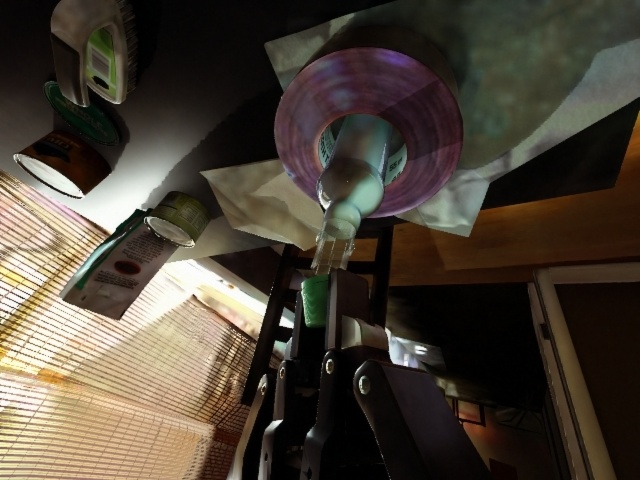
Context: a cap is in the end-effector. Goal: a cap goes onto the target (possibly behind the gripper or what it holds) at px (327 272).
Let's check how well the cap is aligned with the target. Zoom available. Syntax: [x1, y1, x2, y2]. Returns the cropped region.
[280, 230, 380, 330]
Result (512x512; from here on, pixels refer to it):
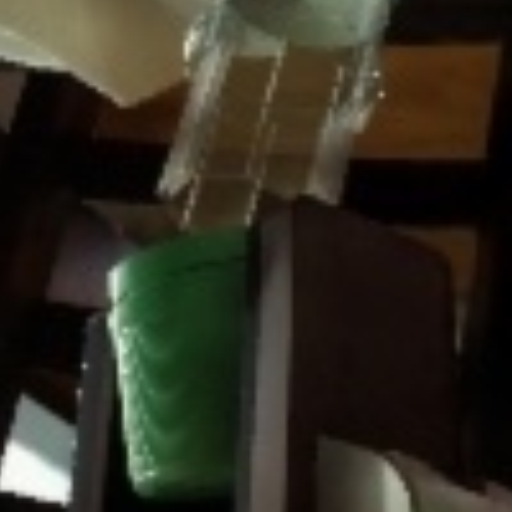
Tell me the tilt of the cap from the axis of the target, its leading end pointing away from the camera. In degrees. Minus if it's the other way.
-6
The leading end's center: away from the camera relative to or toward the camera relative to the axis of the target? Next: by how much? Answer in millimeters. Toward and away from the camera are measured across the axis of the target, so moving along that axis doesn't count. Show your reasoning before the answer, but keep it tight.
Leading end at [223, 263], target at [243, 217]
Gap along the axis ≈ 7.8 mm
Pushed straight on, it lands at [240, 201]
Its miss has a component of 15.0 px toward the camera
Scale that way ≈ 3.93 px/mm
Offset = 15.0 / 3.93 = 3.8 mm
Answer: toward, 3.8 mm
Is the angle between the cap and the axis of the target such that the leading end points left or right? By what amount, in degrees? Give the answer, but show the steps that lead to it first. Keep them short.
Leading end at [223, 263]
10 mm back along its center line: [237, 354]
If it were straight, that would be at [199, 348]
The difference has a component of 38.8 px right
At about 9.56 px/mm, that's 38.8 / 9.56 = 4.1 mm
Its tail end leans asin(4.1 / 10) = 24° that way, so its leading end points left
Answer: left, 24°
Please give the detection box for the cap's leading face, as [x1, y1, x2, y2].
[109, 223, 335, 297]
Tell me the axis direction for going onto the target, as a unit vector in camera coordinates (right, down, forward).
[0.26, -0.80, 0.54]
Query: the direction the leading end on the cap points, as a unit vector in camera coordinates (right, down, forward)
[-0.14, -0.88, 0.45]
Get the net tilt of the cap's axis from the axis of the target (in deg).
25°
